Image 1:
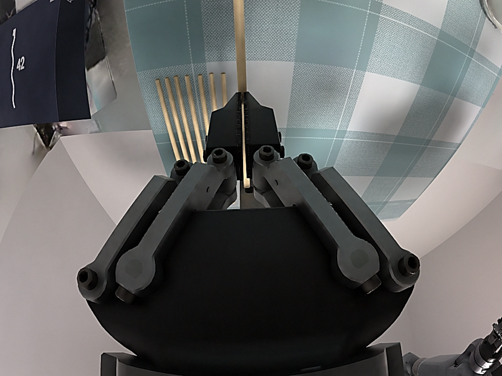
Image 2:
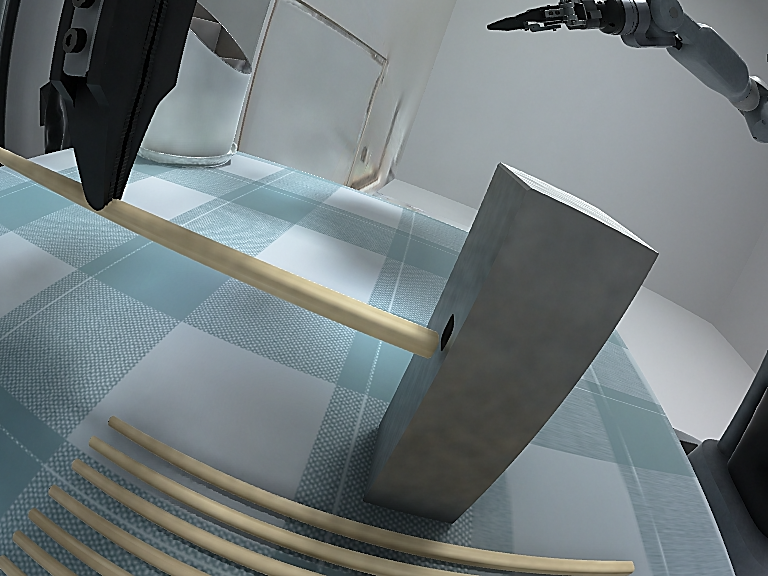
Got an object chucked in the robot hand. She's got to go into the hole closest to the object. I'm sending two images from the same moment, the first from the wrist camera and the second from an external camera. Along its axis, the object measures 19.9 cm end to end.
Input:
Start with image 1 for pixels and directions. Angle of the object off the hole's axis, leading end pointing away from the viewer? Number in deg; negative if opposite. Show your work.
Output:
Leading end at (246, 185)
50 mm back along its center line: (244, 147)
If it were straight, that would be at (246, 144)
The difference has a component of 2.6 px toward the viewer
At about 0.86 px/mm, that's 2.6 / 0.86 = 3.0 mm
Its back end leans asin(3.0 / 50) = 3° that way, so its leading end points away from the viewer
=> +3
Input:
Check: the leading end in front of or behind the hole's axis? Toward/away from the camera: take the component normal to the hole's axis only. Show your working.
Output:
Image 1: leading end at (246, 185), hole at (249, 189)
Image 2: leading end at (434, 346), hole at (447, 332)
Let g be the gap along the axis, d the offset away from image 1's camera, and s the offset to the right in image 1
s ≈ -2.2 mm
In image 1 it looks 3.7 mm out along the axis: 0.61 g + 0.79 d + 0.01 s = 3.7
In image 2 it looks 1.8 mm out along the axis: 0.98 g + 0.11 d + 0.18 s = 1.8
Solving: g = 1.9 mm, d = 3.3 mm
=> behind
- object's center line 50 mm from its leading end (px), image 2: (237, 264)
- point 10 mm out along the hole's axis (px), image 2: (407, 318)
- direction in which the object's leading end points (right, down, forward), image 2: [0.92, 0.38, 0.07]
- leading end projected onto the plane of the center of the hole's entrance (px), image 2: (441, 348)
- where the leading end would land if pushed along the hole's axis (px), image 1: (246, 186)
